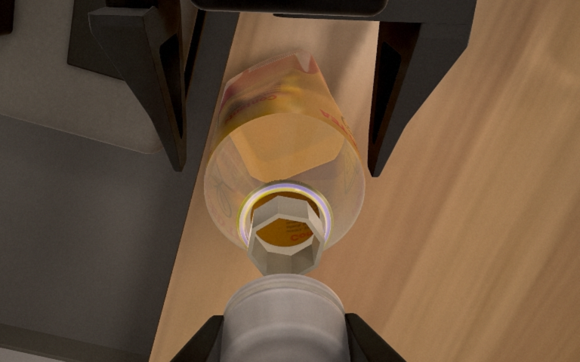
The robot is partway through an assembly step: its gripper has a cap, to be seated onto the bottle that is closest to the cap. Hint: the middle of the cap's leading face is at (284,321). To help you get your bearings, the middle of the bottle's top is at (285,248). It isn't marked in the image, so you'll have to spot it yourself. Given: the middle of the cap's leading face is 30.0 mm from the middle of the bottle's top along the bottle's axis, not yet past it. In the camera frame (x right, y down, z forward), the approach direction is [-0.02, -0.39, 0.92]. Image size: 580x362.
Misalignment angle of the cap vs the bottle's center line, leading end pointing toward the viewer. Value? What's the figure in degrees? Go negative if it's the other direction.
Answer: 5.3
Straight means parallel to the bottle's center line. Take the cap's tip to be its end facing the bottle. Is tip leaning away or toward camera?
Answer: toward
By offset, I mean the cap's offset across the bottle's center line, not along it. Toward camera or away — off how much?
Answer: 2.3 mm away from the camera.
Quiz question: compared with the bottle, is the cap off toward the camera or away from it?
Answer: Away from it
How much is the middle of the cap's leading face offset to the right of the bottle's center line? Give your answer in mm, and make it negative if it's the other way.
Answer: -0.7
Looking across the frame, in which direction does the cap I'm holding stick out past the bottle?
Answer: To the left.
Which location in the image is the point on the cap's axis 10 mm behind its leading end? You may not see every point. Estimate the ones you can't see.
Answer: (285,354)
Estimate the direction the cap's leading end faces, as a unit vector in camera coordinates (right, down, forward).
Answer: [-0.03, -0.48, 0.88]
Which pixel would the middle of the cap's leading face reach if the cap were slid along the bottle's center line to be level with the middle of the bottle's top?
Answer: (283,254)
